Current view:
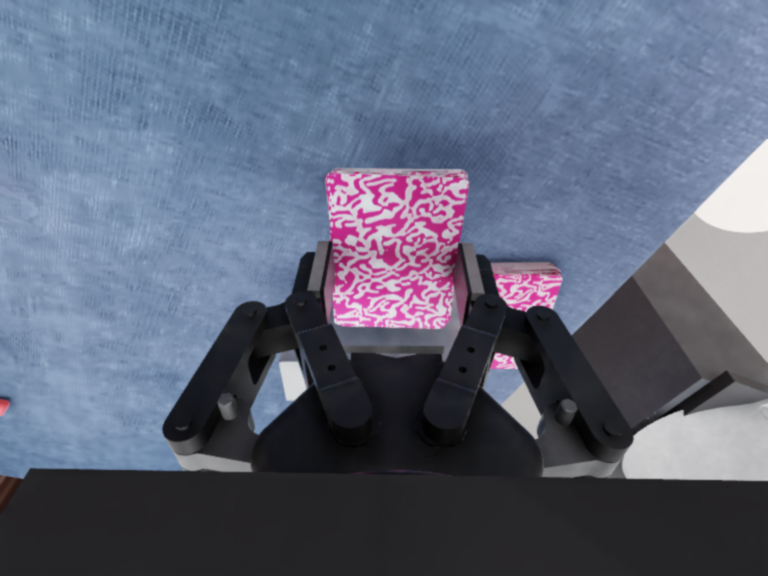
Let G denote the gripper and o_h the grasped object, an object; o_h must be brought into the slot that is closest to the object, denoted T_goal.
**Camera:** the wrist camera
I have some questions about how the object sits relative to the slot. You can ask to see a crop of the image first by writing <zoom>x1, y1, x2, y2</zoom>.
<zoom>260, 160, 550, 450</zoom>
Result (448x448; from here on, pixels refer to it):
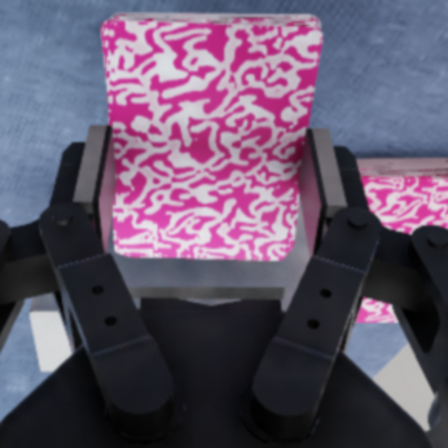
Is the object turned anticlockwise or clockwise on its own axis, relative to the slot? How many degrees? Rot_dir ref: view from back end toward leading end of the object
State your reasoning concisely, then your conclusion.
Across its leading end, its midline runs from (123, 254) to (285, 256)
Matched to the slot, that would run from (123, 255) to (285, 255)
So it's rolled about 1° clockwise
Answer: Clockwise, 1°
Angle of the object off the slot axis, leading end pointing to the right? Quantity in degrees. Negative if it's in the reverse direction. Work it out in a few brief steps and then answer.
Leading end at (204, 255)
50 mm back along its center line: (207, 136)
If it were straight, that would be at (209, 135)
The difference has a component of 1.5 px to the left
At about 3.34 px/mm, that's 1.5 / 3.34 = 0.4 mm
Its back end leans asin(0.4 / 50) = 0° that way
Answer: 0
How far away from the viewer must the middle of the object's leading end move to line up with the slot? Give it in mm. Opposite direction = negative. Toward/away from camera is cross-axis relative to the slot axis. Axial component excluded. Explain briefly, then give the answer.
Leading end at (204, 255), slot at (203, 293)
Gap along the axis ≈ 19.7 mm
Pushed straight in, it lands at (202, 294)
Its miss has a component of 1.1 px toward the viewer
Scale that way ≈ 2.05 px/mm
Offset = 1.1 / 2.05 = 0.5 mm
Answer: 0.5
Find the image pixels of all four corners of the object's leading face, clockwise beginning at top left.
(124, 249), (284, 250), (286, 261), (123, 259)
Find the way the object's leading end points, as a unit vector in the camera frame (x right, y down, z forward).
[-0.01, 0.76, 0.65]
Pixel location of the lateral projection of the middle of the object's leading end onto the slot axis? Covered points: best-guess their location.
(205, 254)
